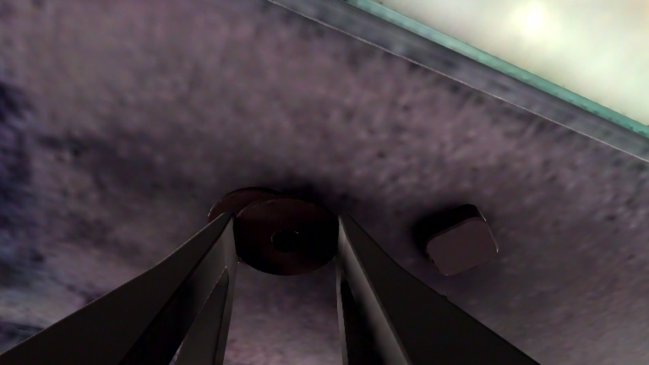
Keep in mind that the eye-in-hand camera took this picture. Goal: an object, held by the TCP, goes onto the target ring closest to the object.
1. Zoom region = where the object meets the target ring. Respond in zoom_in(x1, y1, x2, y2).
zoom_in(100, 35, 430, 365)
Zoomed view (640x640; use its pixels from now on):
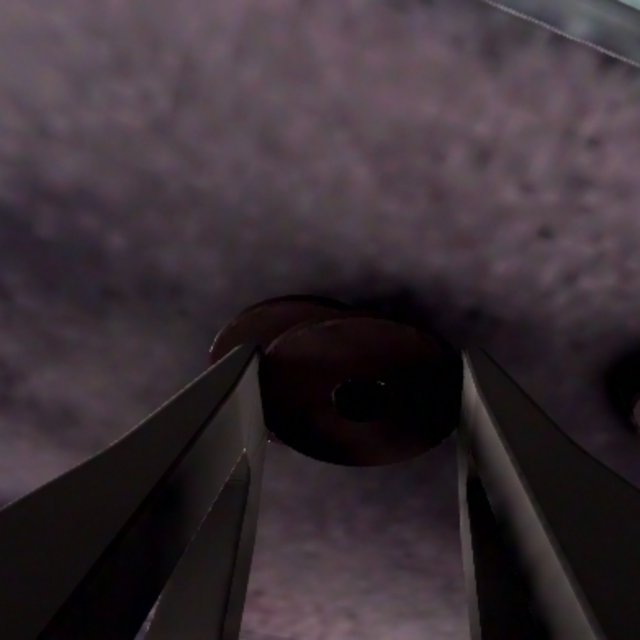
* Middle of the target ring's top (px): (304, 380)
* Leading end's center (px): (362, 389)
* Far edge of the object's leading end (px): (354, 456)
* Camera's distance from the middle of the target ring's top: 11.7 cm
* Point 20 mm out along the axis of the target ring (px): (291, 480)
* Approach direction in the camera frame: [-0.06, -0.55, 0.83]
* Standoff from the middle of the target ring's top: 9.9 mm
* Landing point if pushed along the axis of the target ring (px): (364, 345)

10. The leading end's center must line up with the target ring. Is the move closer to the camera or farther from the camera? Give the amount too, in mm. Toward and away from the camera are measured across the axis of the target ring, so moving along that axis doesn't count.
7.8 mm farther

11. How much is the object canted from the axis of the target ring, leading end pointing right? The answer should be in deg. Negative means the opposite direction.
0

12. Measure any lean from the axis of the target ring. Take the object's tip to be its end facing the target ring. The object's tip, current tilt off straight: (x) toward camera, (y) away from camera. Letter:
x

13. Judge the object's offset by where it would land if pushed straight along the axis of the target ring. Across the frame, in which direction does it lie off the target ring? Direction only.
right

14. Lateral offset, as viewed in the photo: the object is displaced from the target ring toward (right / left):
Right
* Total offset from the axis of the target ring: 11.5 mm
